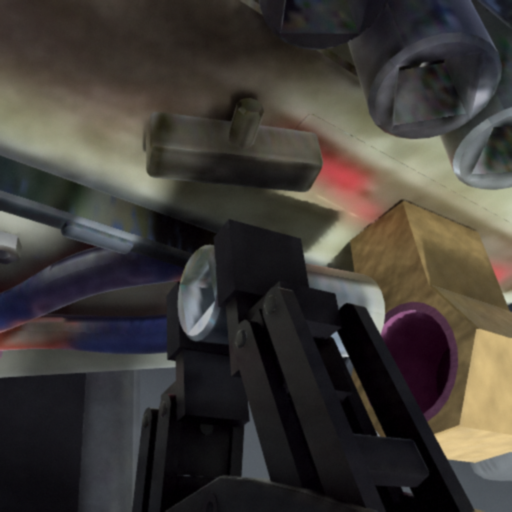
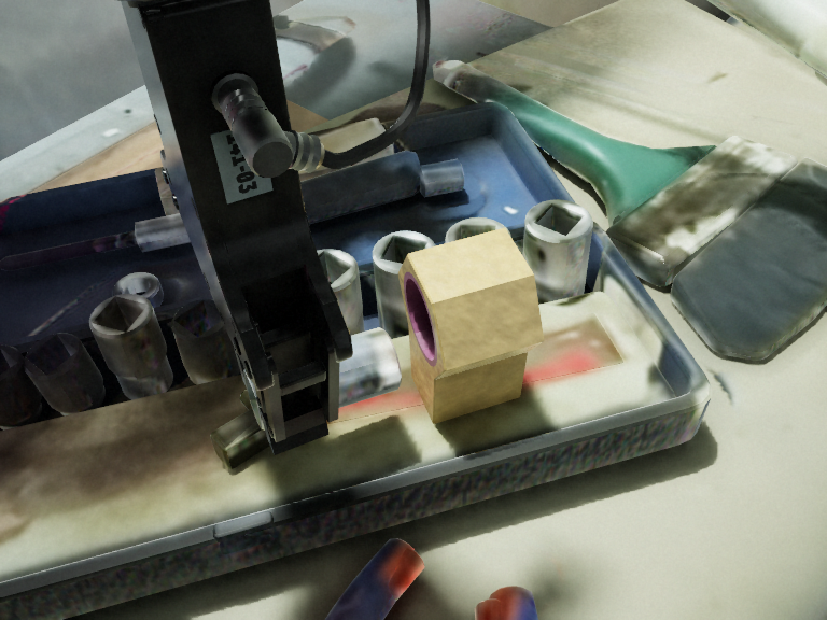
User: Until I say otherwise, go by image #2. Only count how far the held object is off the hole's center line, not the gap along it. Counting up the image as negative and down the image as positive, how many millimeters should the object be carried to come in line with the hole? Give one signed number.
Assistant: -9 mm

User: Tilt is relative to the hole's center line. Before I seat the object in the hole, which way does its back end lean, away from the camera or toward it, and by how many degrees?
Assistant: Toward the camera, by 5 degrees.

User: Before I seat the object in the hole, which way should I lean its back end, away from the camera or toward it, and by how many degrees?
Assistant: Away from the camera, by 5 degrees.

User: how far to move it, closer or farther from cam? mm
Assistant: closer, 8 mm

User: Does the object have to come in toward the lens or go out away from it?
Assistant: in

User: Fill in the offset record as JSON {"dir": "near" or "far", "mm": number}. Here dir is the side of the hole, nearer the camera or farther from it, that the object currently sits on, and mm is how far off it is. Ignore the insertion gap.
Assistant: {"dir": "far", "mm": 8}
